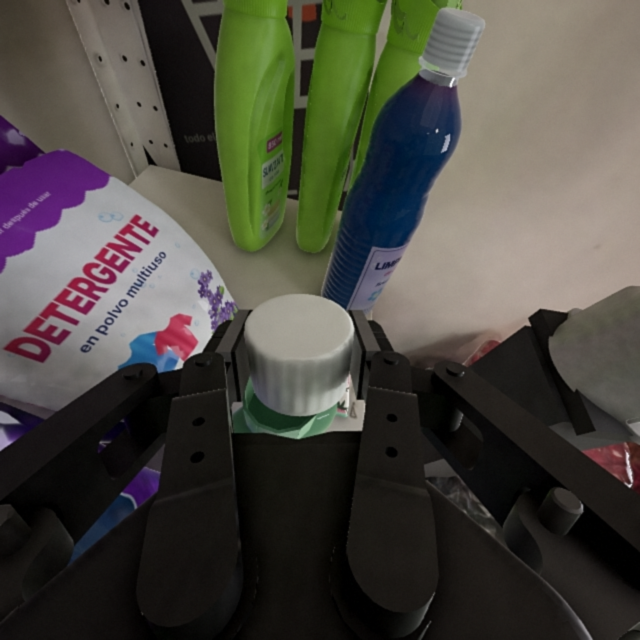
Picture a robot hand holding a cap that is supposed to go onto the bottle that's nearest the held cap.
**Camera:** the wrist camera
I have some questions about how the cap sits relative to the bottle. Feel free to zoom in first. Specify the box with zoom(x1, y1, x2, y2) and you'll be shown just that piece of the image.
zoom(230, 290, 420, 480)
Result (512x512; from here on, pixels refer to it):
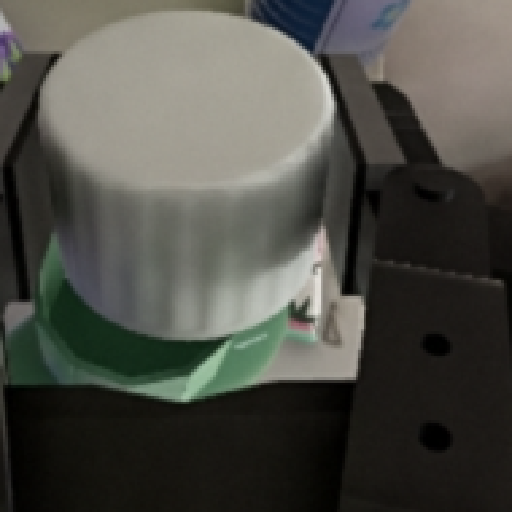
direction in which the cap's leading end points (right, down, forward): [-0.04, 0.77, 0.64]

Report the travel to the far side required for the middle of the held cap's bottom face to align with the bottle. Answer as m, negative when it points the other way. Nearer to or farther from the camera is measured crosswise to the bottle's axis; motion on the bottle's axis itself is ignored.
-0.006

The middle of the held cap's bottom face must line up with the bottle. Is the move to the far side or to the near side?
near side
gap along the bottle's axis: 0.006 m
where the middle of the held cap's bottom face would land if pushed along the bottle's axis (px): (186, 246)
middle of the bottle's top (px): (141, 271)
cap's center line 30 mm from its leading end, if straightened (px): (210, 147)

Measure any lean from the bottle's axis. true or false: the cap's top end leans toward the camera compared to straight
false
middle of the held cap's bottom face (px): (189, 232)

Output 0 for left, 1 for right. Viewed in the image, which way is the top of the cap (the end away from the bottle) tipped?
0
